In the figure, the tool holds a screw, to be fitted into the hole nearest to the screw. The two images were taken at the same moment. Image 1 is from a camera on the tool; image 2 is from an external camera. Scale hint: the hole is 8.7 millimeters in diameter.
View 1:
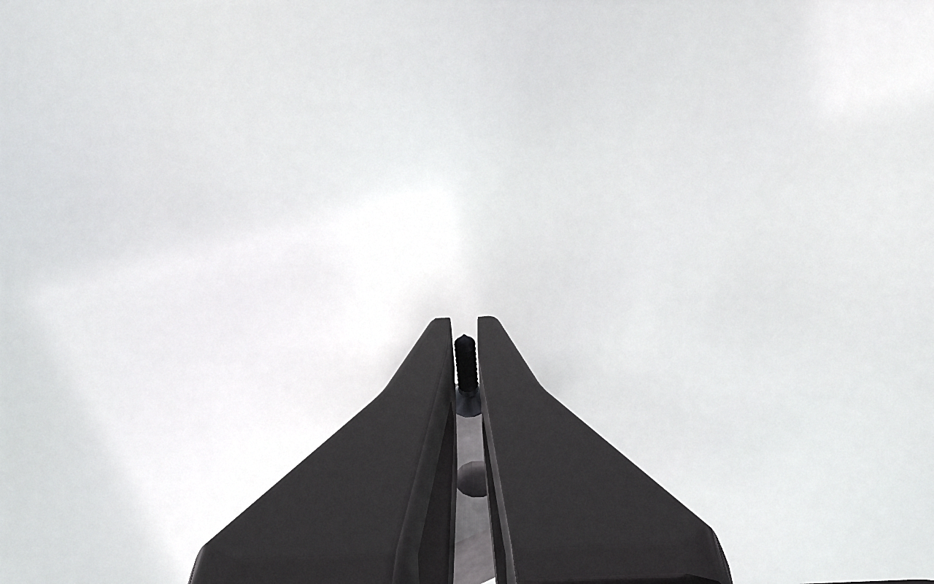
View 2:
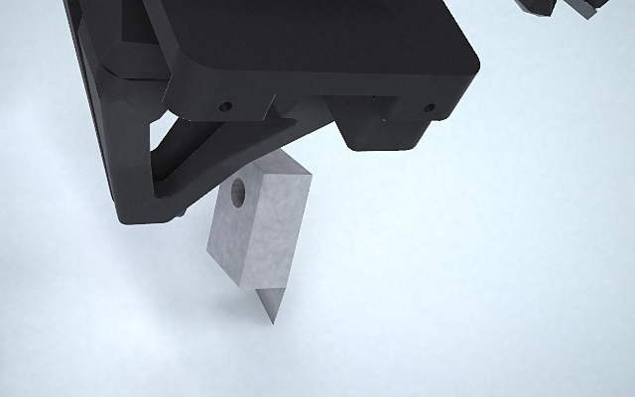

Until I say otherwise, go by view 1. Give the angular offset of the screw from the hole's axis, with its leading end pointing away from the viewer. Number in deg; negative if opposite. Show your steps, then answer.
Leading end at (469, 400)
10 mm back along its center line: (466, 367)
If it were straight, that would be at (467, 360)
The difference has a component of 6.1 px toward the viewer
At about 4.07 px/mm, that's 6.1 / 4.07 = 1.5 mm
Its rear end leans asin(1.5 / 10) = 9° that way, so its leading end points away from the viewer
=> 9
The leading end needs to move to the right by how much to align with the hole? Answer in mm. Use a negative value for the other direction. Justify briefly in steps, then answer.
Leading end at (469, 400), hole at (477, 478)
Gap along the axis ≈ 16.7 mm
Pushed straight in, it lands at (472, 461)
Its miss has a component of 4.4 px to the left
Scale that way ≈ 5.31 px/mm
Offset = 4.4 / 5.31 = 0.8 mm
=> 0.8
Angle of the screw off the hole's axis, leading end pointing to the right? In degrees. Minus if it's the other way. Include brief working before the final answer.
Leading end at (469, 400)
10 mm back along its center line: (466, 367)
If it were straight, that would be at (467, 360)
The difference has a component of 1.2 px to the left
At about 5.83 px/mm, that's 1.2 / 5.83 = 0.2 mm
Its rear end leans asin(0.2 / 10) = 1° that way, so its leading end points to the right
=> 1
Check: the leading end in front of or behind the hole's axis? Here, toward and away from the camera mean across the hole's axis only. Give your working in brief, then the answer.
View 1: leading end at (469, 400), hole at (477, 478)
View 2: leading end at (180, 204), hole at (238, 192)
Let g be the gap along the axis, d the offset away from view 1's camera, and s the offset to the right in view 1
s ≈ -0.8 mm
In view 1 it looks 13.7 mm out along the axis: 0.63 g + 0.78 d = 13.7
In view 2 it looks 16.0 mm out along the axis: 0.89 g + 0.35 d + 0.31 s = 16.0
Solving: g = 16.6 mm, d = 4.1 mm
=> behind
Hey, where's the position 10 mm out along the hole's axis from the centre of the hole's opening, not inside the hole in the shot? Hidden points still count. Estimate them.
(475, 443)
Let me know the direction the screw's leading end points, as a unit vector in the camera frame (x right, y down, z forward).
[0.05, 0.66, 0.75]
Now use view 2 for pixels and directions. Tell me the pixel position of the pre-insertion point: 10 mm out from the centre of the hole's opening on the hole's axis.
(206, 192)
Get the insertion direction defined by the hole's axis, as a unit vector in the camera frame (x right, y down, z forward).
[0.85, 0.00, 0.53]
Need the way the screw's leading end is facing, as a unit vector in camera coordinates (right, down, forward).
[0.77, 0.09, 0.63]
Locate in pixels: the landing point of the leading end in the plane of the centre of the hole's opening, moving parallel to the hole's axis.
(233, 204)
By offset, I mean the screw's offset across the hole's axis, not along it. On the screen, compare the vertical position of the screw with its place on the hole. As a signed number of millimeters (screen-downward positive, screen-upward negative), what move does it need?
-3.4 mm
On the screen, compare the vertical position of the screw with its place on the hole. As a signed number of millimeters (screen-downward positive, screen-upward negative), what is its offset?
+3.4 mm
